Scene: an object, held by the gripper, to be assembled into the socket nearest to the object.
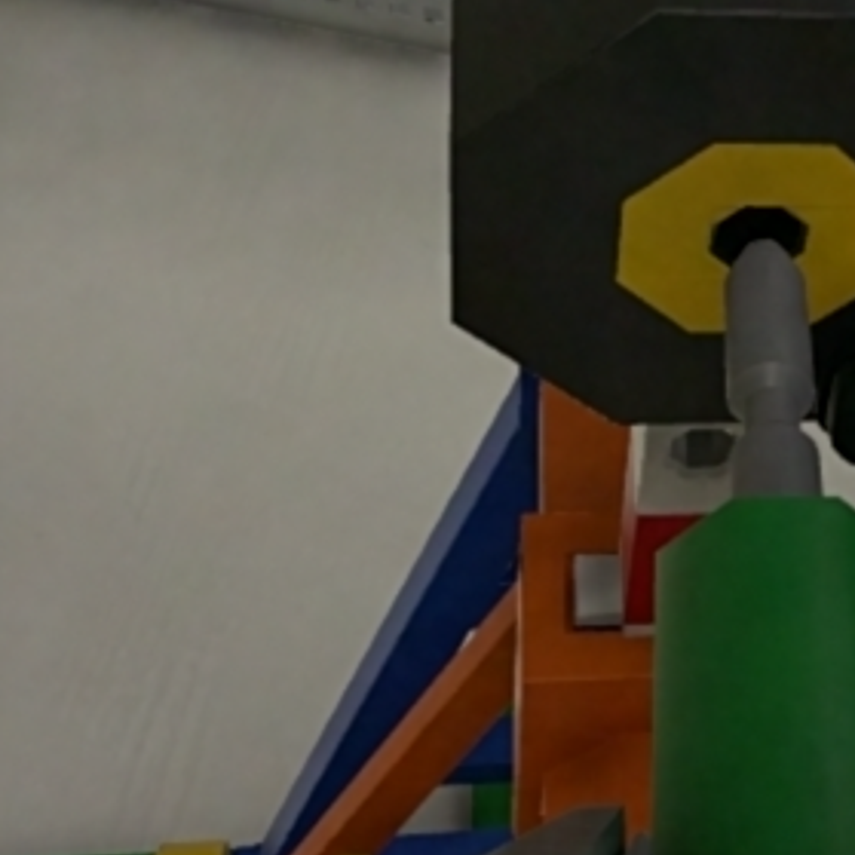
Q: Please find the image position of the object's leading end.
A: (763, 253)
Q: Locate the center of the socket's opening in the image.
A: (759, 241)
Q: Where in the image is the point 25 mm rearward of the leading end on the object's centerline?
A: (775, 486)
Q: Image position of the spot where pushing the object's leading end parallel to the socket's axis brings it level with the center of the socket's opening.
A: (753, 185)
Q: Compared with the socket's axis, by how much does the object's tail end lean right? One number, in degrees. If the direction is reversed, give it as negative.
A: -3
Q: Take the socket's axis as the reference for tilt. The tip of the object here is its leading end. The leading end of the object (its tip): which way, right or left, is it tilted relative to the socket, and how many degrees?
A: Right, 3°
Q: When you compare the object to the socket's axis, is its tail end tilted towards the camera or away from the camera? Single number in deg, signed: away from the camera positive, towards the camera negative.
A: -11
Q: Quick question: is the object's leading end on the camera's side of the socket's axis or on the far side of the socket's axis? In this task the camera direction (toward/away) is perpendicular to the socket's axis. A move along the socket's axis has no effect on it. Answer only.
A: camera's side
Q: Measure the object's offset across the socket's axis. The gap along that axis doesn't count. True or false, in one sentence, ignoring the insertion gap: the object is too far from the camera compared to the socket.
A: False, it is not too far from the camera.
